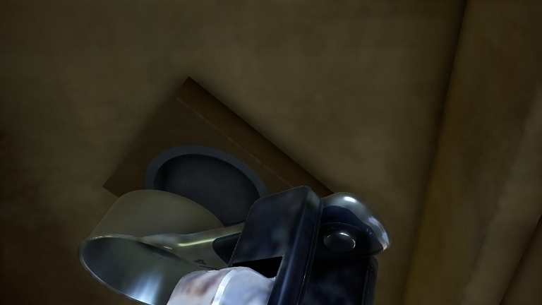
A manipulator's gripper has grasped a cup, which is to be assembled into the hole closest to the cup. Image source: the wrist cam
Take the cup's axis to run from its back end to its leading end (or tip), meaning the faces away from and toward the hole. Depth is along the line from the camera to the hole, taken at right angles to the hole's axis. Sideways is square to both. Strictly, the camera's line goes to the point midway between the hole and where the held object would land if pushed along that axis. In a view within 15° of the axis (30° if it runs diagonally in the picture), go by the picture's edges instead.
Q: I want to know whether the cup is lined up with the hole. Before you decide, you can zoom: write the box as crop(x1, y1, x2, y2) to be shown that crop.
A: crop(30, 25, 310, 305)
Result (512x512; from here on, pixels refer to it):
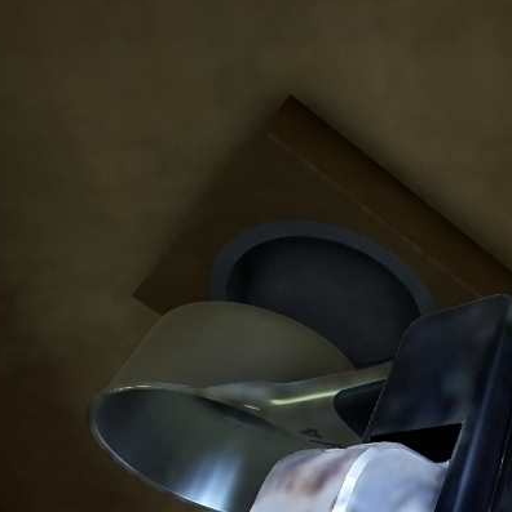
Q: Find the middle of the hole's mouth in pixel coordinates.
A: [323, 317]
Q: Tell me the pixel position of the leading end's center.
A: [261, 369]
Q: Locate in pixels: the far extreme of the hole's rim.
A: [294, 375]
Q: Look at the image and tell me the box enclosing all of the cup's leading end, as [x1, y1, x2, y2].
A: [157, 297, 366, 428]
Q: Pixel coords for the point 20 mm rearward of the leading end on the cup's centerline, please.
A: [228, 442]
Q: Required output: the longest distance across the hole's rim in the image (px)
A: 205
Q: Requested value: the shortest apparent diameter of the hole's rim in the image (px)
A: 139
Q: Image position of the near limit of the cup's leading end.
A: [287, 312]
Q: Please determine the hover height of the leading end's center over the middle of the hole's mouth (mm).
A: 27
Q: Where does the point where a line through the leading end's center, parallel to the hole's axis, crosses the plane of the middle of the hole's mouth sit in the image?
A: [299, 296]
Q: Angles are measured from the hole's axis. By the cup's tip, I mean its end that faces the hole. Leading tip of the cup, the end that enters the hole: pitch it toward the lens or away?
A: Away
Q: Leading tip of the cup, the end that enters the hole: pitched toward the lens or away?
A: Toward the lens
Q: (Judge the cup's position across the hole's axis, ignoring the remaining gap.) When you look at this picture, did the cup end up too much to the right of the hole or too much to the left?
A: left
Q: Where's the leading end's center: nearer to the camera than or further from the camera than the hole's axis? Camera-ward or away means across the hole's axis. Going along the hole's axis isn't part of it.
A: Nearer
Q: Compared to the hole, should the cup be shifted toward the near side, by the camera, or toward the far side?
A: Toward the far side, 4 mm.
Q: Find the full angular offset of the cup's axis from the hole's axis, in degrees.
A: 8
